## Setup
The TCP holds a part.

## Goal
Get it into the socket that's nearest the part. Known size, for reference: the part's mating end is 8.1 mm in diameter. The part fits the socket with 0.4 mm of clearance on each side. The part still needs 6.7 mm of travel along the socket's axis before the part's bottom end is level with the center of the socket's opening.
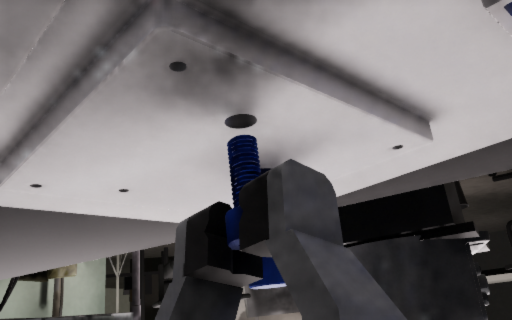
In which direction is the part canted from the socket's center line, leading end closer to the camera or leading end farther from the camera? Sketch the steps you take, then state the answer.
If it were straight, the part would be seen about 67° from end-on
It's seen about 61° from end-on
Its back end leans 67 - 61 = 6° closer to the camera, so its leading end points farther from the camera
Answer: farther

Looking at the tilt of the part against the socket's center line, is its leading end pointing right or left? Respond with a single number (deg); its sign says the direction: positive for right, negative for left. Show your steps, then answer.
Leading end at [241, 141]
10 mm back along its center line: [245, 175]
If it were straight, that would be at [245, 176]
The difference has a component of 0.8 px right
At about 3.84 px/mm, that's 0.8 / 3.84 = 0.2 mm
Its back end leans asin(0.2 / 10) = 1° that way, so its leading end points left
Answer: -1

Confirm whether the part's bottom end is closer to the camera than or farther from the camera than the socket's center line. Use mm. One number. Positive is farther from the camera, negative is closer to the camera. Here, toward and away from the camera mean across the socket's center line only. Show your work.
Leading end at [241, 141], socket at [240, 121]
Gap along the axis ≈ 6.7 mm
Pushed straight in, it lands at [239, 119]
Its miss has a component of 2.9 px closer to the camera
Scale that way ≈ 1.59 px/mm
Offset = 2.9 / 1.59 = 1.8 mm
Answer: -1.8
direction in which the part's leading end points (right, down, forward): [-0.12, -0.89, 0.44]
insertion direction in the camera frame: [-0.10, -0.93, 0.35]
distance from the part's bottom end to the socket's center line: 1.8 mm
